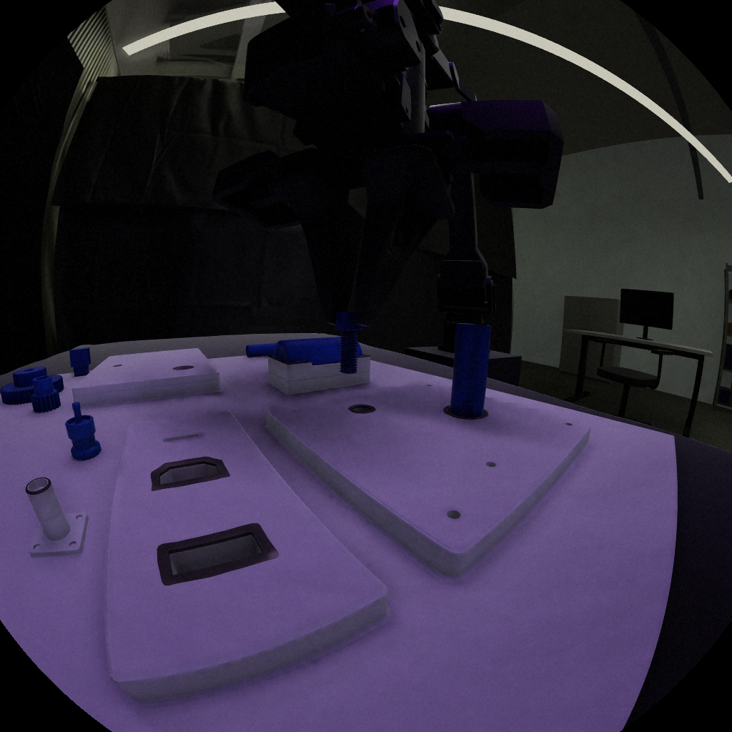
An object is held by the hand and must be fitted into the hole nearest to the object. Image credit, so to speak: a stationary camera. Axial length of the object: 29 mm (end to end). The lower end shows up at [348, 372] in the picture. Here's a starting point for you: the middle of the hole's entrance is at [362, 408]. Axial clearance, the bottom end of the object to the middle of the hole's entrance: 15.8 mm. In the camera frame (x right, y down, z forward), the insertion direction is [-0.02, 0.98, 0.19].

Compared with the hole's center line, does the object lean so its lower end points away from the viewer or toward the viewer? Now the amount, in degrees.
toward, 1°
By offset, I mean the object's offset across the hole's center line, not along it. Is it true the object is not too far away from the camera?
No
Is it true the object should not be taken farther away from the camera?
Yes
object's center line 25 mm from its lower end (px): [350, 319]
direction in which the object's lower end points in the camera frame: [-0.05, 0.98, 0.17]
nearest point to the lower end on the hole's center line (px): [362, 375]
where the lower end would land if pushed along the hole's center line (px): [348, 404]
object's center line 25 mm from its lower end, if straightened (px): [349, 319]
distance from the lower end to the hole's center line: 9.6 mm
